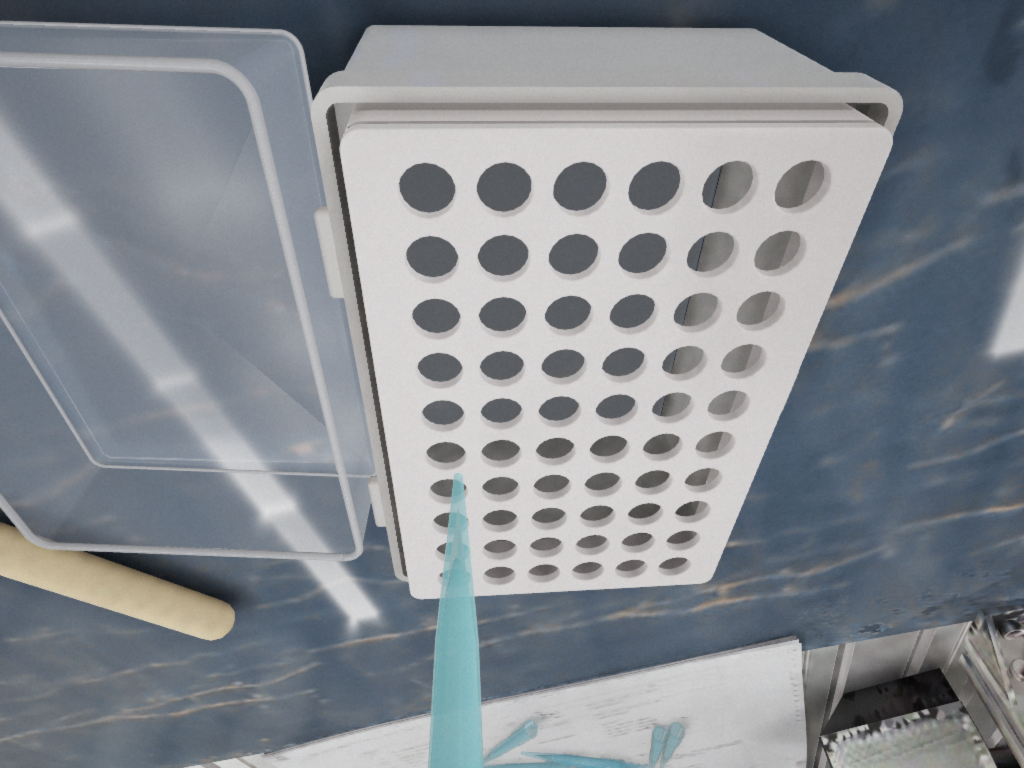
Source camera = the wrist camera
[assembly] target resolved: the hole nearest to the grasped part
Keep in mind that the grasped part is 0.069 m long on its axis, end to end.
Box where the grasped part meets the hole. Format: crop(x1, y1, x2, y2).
crop(320, 380, 590, 650)
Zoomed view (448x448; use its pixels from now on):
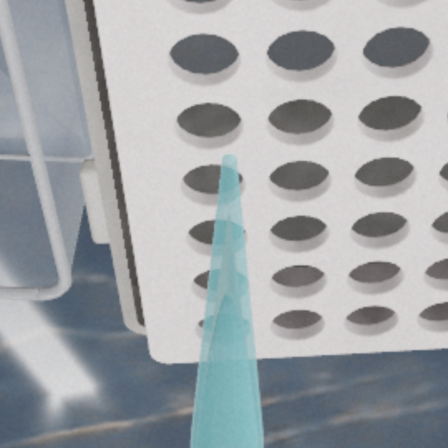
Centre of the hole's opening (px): (208, 127)
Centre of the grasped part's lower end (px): (229, 158)
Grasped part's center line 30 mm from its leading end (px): (227, 420)
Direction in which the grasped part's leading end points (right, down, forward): [-0.06, -0.64, 0.76]
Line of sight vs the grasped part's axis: 48.4 degrees
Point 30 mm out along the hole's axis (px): (206, 365)
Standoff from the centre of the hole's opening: 6.6 mm
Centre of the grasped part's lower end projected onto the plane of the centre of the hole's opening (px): (229, 114)
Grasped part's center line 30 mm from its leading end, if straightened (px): (232, 421)

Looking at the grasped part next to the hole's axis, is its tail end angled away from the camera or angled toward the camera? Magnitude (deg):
Toward, 0.4 degrees

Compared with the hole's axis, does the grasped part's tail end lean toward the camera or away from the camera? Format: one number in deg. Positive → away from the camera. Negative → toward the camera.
-0.4

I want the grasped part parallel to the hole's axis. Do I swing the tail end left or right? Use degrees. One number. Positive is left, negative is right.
-0.8

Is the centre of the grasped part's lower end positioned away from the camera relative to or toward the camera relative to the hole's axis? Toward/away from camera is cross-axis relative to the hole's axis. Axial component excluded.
Toward

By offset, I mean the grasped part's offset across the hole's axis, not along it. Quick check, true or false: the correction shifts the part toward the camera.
False
